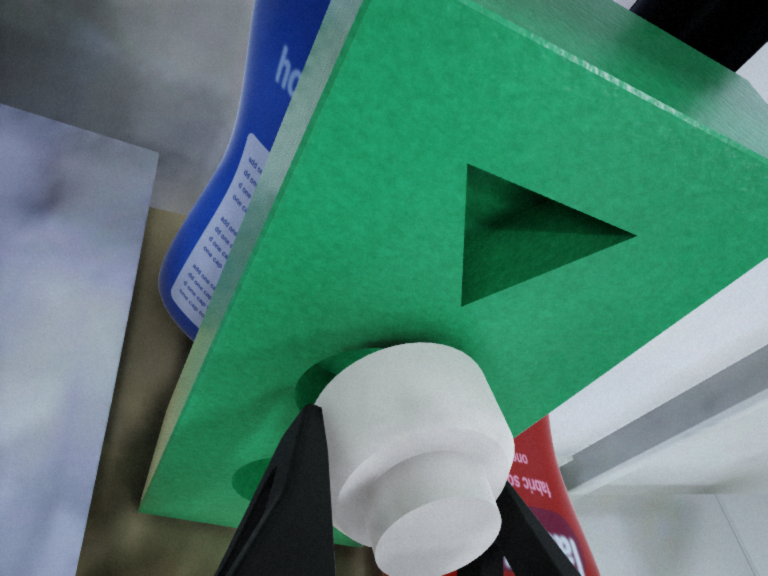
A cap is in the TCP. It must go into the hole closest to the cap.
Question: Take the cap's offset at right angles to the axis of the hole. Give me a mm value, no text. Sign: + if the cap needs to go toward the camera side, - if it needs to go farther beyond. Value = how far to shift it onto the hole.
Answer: -14.0
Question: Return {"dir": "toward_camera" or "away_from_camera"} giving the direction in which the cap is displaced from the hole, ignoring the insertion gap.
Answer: {"dir": "toward_camera"}
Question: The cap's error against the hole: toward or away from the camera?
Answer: Toward
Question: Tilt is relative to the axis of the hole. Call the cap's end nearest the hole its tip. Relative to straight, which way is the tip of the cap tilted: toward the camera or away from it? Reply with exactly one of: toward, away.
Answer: away
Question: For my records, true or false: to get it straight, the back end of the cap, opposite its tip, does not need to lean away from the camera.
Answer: False
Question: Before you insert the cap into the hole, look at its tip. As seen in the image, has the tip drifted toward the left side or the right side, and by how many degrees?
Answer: The left side, 12 degrees
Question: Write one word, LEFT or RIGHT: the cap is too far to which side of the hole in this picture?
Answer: RIGHT
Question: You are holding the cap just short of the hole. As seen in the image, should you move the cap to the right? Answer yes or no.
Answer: No
